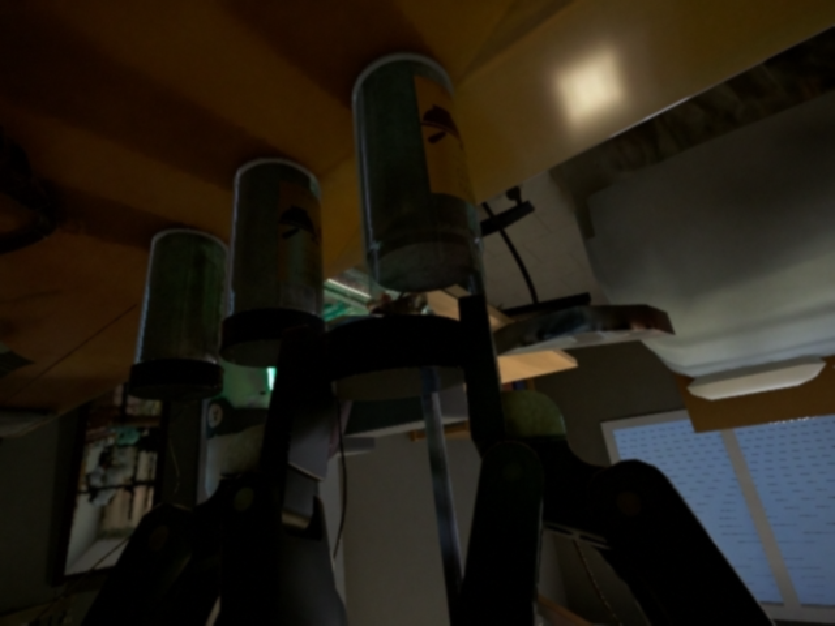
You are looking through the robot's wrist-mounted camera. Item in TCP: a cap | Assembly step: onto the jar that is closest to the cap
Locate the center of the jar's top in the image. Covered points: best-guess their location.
(425, 270)
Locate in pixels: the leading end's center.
(393, 341)
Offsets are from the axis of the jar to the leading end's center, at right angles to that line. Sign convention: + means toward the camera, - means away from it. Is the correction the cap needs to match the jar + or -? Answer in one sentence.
The correction is -.
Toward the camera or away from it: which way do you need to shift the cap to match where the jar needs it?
Away
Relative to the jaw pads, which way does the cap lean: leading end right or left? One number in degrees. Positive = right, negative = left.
-0.7
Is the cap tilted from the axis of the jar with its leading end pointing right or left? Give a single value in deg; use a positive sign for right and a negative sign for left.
-0.1
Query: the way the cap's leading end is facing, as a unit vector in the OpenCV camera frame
[-0.11, -0.93, 0.35]
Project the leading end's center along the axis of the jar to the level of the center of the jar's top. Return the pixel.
(385, 257)
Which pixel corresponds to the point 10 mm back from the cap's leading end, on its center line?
(396, 375)
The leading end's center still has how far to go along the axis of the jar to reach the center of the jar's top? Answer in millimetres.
28 mm
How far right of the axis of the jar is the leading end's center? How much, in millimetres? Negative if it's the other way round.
-13
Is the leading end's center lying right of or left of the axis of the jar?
Left
